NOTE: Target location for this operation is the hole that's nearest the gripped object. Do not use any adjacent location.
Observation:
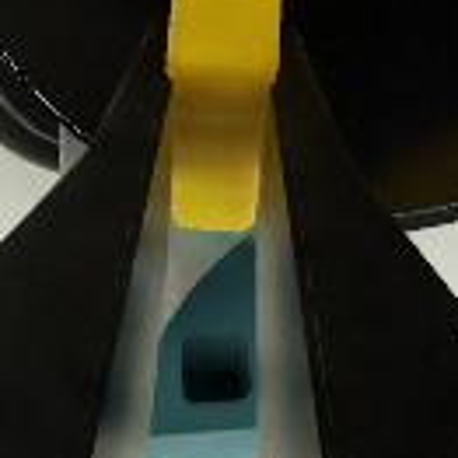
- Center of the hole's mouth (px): (215, 368)
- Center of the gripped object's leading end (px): (213, 196)
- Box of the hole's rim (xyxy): [179, 332, 252, 404]
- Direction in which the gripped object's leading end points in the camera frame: [-0.05, 0.40, 0.92]
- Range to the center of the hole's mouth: 25.5 cm
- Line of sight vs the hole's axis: 16 deg
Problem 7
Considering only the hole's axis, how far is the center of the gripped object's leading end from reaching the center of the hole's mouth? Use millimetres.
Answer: Hard to tell at this size: roughly 62 to 89 mm. A closer look would settle it.
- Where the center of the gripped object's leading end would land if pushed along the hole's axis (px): (202, 358)
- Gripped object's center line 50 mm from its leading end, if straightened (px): (226, 9)
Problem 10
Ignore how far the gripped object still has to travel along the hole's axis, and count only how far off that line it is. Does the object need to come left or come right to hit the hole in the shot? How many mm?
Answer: Right, 2.7 mm
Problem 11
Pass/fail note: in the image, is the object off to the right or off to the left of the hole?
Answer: Off to the left
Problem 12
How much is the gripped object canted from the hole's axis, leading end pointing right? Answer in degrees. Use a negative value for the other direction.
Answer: 0
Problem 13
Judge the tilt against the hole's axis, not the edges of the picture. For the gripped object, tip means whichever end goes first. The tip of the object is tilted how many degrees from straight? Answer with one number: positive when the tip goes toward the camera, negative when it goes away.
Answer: -3°
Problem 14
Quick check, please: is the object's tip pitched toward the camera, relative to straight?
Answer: No
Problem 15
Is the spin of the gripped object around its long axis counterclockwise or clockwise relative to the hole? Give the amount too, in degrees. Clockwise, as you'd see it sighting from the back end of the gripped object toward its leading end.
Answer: Clockwise, 8 deg
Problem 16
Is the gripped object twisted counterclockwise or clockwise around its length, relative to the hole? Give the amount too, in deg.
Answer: Clockwise, 8 deg
